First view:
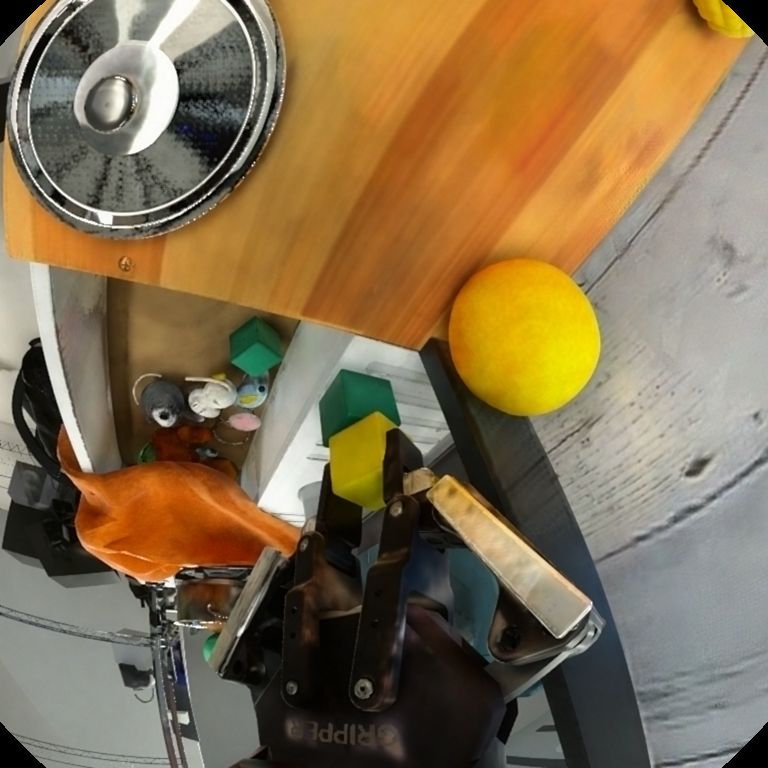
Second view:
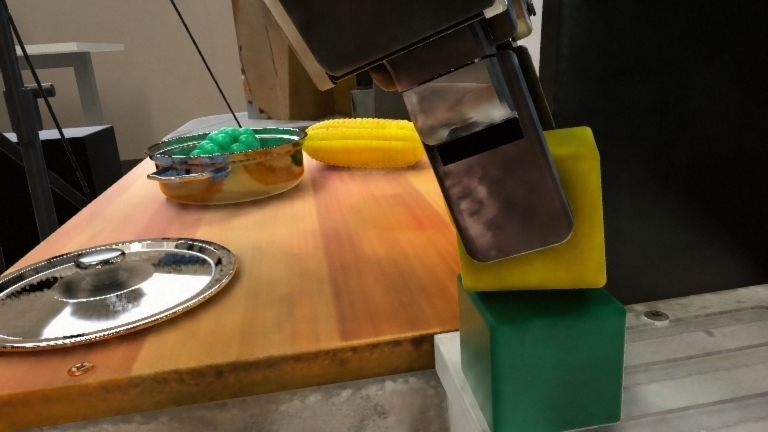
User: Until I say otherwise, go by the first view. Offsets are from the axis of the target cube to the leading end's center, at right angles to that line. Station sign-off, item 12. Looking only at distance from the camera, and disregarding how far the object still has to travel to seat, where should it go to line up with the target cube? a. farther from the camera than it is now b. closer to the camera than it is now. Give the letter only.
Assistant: a
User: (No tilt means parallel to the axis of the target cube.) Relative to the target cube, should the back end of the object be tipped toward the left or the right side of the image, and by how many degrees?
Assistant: Toward the right side, 4 degrees
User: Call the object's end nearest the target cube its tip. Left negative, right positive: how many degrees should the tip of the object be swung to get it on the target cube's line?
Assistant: -4°
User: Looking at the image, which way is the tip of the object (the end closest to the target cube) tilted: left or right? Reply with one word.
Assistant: right
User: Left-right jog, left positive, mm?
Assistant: 4.2 mm
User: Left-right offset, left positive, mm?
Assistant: -4.2 mm
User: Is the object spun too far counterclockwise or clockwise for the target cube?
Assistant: Clockwise
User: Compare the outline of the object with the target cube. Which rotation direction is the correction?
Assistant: Counterclockwise
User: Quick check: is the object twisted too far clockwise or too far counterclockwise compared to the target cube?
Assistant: clockwise
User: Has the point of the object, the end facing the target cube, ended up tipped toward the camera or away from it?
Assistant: Away from it
